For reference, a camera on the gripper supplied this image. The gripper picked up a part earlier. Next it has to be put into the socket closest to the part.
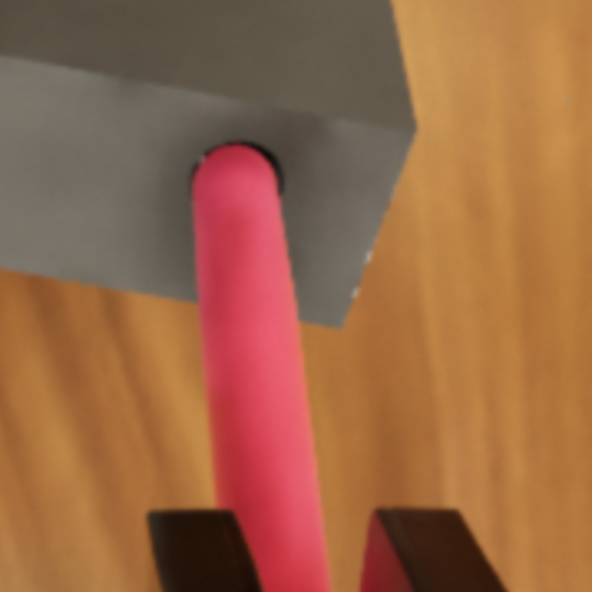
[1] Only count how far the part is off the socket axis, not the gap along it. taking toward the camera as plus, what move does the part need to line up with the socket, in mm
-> -2.4 mm
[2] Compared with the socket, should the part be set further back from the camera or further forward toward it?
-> Further back
